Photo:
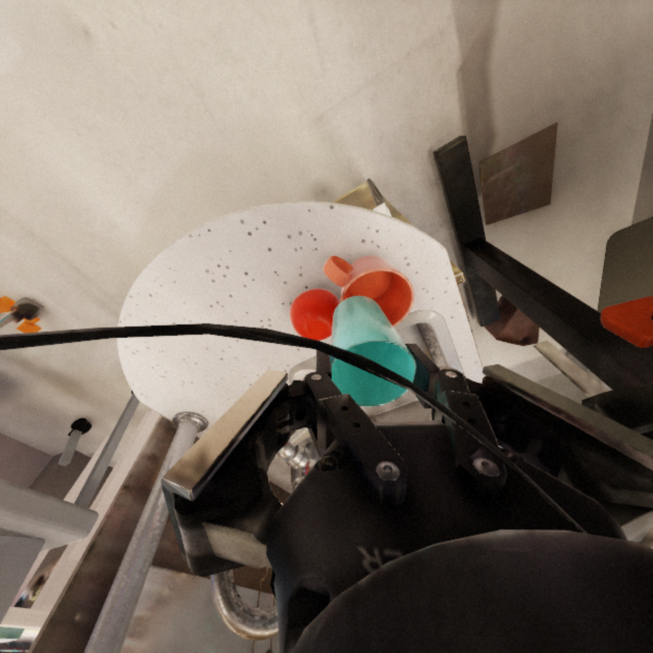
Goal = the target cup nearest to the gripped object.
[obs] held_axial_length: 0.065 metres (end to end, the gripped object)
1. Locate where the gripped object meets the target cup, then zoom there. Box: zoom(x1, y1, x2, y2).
zoom(260, 260, 450, 450)
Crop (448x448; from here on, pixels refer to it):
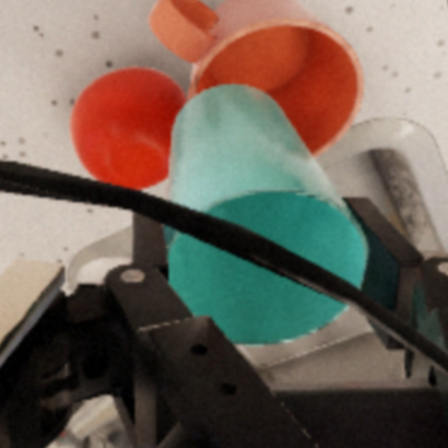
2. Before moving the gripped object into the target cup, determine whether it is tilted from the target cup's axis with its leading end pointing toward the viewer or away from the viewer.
away
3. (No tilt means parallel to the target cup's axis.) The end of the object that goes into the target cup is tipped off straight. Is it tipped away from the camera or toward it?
away
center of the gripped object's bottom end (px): (229, 134)
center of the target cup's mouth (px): (275, 101)
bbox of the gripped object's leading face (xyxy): [171, 82, 286, 182]
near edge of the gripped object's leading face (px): (213, 85)
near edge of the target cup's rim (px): (257, 30)
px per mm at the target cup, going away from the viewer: 2.5
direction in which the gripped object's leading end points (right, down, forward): [-0.02, -0.53, 0.85]
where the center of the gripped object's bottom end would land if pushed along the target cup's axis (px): (224, 115)
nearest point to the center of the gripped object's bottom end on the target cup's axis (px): (282, 120)
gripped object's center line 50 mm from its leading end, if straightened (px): (253, 245)
